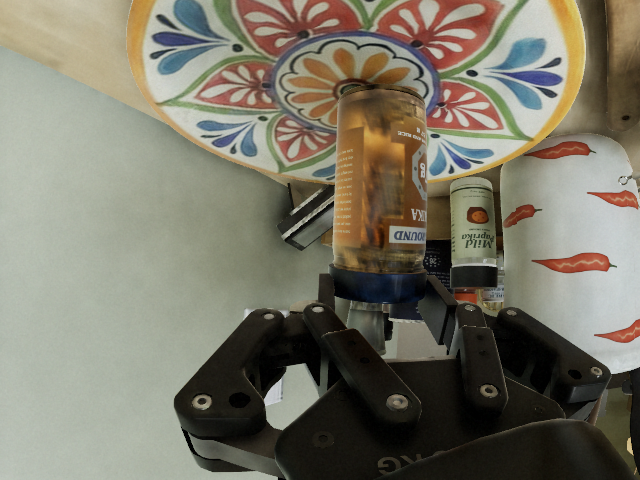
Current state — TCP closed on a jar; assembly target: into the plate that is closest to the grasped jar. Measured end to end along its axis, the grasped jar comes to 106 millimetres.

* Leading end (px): (381, 101)
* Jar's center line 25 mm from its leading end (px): (381, 143)
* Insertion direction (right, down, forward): [0.08, -0.98, 0.19]
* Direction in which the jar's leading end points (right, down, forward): [0.05, -1.00, -0.03]
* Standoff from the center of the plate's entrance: 5.9 mm
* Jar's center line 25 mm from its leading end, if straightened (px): (382, 139)
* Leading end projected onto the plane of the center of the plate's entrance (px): (381, 93)

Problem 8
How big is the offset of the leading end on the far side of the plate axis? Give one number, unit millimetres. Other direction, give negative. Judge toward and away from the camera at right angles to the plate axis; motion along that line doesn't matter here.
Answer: -8.3

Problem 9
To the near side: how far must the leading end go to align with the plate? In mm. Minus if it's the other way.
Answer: -8.3

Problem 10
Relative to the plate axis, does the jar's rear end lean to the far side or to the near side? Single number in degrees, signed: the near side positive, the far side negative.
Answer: -13

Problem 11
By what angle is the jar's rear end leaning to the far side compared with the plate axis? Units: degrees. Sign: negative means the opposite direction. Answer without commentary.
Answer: +13
